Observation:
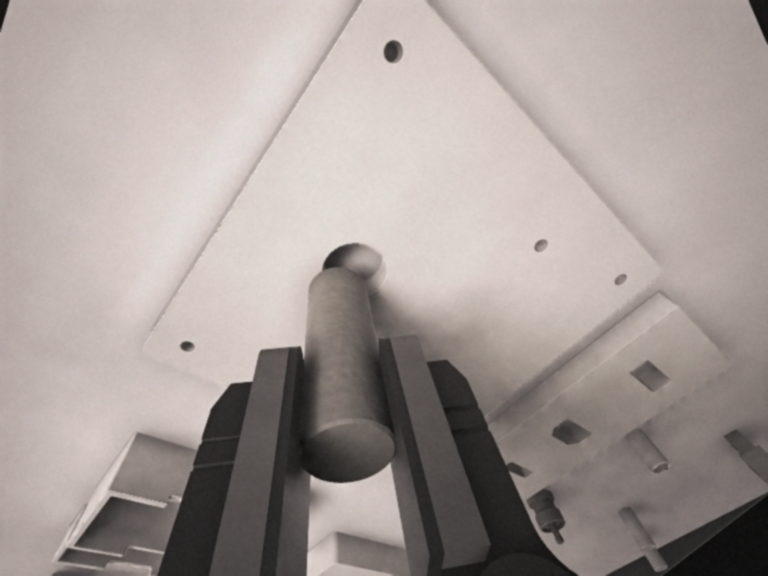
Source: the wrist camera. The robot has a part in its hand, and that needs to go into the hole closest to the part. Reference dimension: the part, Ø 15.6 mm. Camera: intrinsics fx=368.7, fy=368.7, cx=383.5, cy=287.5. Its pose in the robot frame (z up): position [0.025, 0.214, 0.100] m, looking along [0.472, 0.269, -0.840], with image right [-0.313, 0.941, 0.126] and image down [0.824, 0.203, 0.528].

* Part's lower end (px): (337, 292)
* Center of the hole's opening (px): (354, 272)
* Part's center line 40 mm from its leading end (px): (345, 409)
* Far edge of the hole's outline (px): (356, 299)

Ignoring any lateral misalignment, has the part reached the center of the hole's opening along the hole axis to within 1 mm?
Yes
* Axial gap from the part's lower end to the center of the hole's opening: 0.4 mm
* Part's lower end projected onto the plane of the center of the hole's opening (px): (337, 291)
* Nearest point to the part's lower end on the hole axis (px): (354, 273)
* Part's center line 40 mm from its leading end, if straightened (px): (342, 412)

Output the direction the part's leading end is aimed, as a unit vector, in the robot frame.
[0.02, -0.01, -1.00]

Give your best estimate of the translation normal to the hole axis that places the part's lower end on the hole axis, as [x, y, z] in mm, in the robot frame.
[-6.6, 2.9, 0.0]

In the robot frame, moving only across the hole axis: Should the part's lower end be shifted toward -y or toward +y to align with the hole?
+y

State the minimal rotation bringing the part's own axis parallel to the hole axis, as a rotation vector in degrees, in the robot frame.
[0, 1, 0]

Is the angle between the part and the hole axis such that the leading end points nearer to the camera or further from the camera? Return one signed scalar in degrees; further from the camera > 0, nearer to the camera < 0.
1

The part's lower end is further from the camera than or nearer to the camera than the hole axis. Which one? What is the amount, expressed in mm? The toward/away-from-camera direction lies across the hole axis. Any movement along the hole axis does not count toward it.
Further, 5.3 mm

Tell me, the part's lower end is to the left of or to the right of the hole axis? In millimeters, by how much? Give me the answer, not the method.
Left, 4.9 mm

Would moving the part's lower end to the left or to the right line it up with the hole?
Right
